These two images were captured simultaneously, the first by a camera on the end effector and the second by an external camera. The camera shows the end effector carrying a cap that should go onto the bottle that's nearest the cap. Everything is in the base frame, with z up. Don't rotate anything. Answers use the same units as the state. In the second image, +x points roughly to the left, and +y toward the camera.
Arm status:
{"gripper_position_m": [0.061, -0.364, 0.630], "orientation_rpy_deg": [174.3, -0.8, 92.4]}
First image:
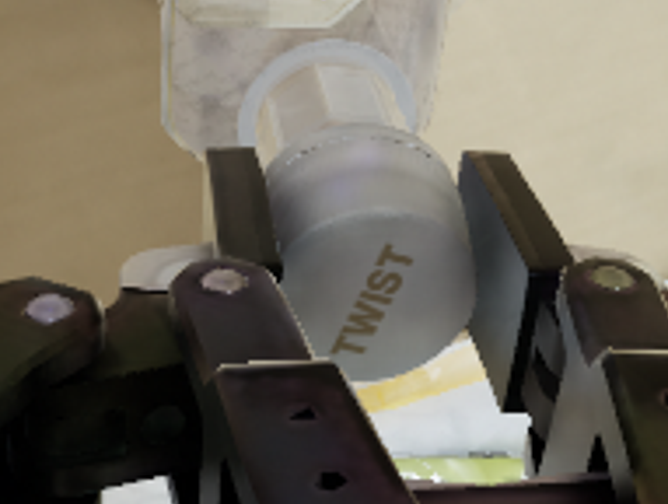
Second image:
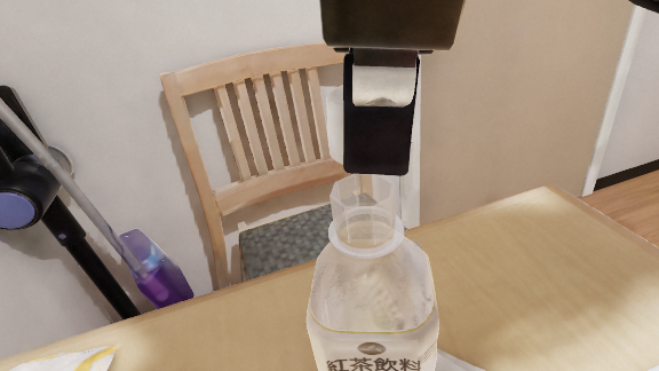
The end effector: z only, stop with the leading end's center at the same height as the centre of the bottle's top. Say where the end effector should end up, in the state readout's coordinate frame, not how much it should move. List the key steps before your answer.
Now at [0.061, -0.364, 0.630]
Move by [0.000, 0.000, -0.018]
x: 0.061 + 0.000 = 0.061
y: -0.364 + 0.000 = -0.364
z: 0.630 - 0.018 = 0.612
Answer: [0.061, -0.364, 0.612]
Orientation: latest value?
[174.3, -0.8, 92.4]
